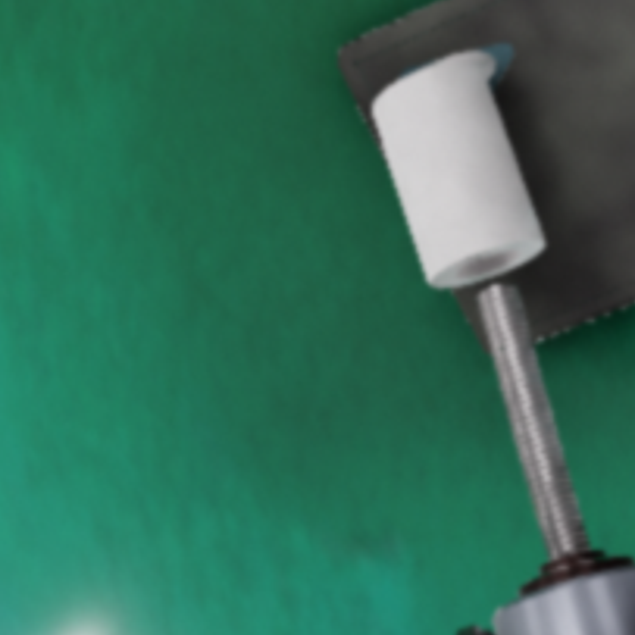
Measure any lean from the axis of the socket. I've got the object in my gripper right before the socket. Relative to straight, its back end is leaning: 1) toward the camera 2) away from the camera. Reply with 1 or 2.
1

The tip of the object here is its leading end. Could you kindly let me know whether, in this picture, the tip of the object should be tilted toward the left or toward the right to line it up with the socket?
The tip should be tilted toward the left.

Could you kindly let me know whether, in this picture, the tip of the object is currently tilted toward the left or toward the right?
The tip is tilted toward the right.
